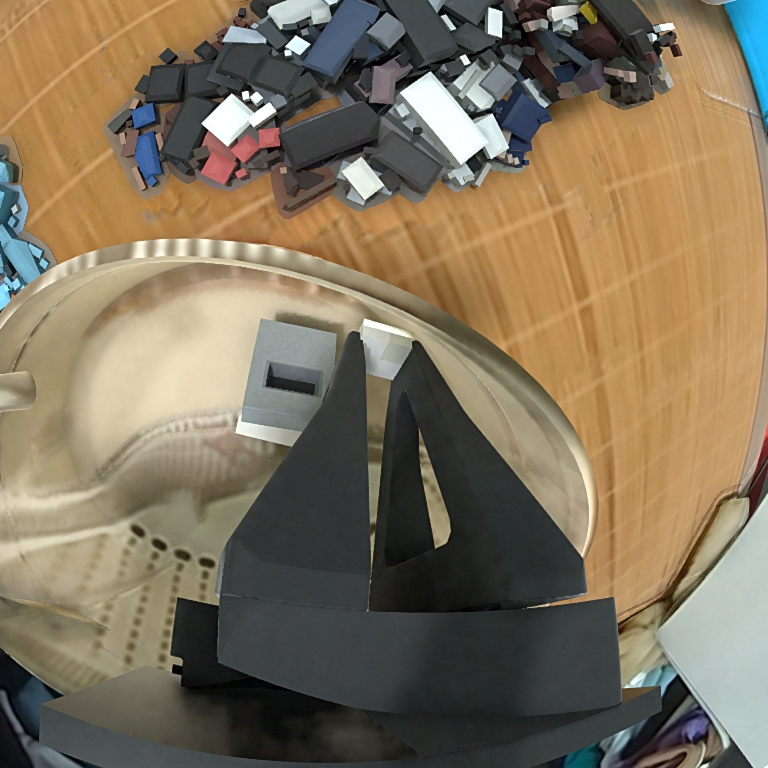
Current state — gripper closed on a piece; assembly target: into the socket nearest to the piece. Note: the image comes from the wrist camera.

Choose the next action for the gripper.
Swing the piece's back end 2.1° right and 4.7° closer to the camera, pivoting on its leading end. Roll it 4.3° counterclockwise, as seen from its back end. Move the piece 22 mm left. Then guide it straight in.

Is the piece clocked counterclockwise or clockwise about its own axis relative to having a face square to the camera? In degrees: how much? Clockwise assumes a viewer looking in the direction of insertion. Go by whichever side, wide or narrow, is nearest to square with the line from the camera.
counterclockwise, 17.8°
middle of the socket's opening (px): x=293, y=378
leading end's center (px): x=372, y=366
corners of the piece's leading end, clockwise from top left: x=349, y=352, x=395, y=364, x=395, y=380, x=347, y=368
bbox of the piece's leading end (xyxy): [347, 352, 395, 380]
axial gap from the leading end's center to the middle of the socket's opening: 26 mm
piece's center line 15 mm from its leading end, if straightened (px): x=389, y=337
